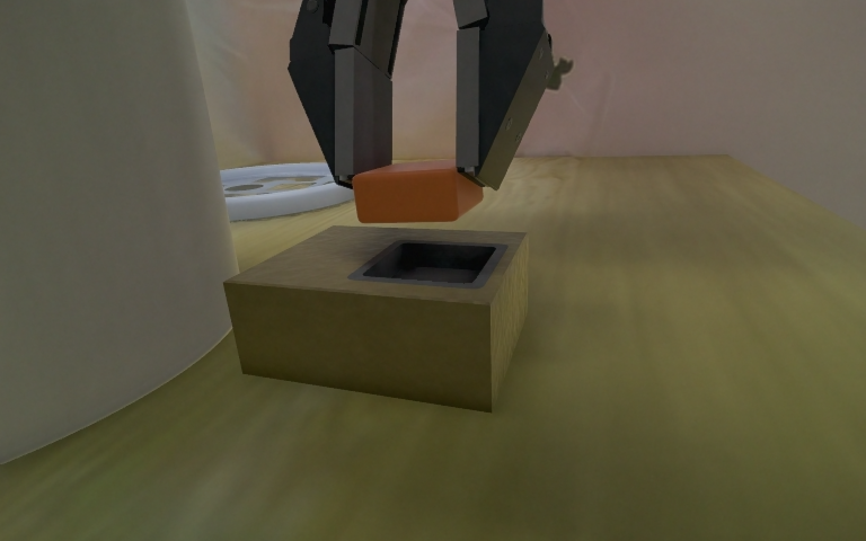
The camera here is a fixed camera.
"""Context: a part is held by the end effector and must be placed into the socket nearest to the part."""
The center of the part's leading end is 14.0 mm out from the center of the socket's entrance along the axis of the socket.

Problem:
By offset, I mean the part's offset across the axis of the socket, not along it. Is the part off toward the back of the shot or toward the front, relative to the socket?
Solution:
Toward the back
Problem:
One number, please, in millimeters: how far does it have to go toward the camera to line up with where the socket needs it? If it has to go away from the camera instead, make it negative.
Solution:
+5 mm
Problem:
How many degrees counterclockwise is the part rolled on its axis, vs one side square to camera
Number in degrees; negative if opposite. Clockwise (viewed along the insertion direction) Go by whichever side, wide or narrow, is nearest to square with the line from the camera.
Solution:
-21.9
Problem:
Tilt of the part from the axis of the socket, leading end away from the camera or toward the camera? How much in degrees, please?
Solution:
2.7 deg toward
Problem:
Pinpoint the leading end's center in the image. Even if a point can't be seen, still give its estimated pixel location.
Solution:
[424, 213]
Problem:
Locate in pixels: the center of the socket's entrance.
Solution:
[433, 260]
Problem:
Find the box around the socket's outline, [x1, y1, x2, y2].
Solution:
[359, 242, 497, 284]
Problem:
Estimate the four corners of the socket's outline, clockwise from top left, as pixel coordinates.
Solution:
[359, 275], [403, 242], [497, 246], [472, 284]
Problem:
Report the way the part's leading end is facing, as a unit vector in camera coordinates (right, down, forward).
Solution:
[0.10, 0.95, 0.30]
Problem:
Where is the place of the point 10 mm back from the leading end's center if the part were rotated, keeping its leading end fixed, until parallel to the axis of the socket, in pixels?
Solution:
[422, 180]
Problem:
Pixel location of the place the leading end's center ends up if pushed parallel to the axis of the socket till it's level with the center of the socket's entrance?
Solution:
[426, 256]
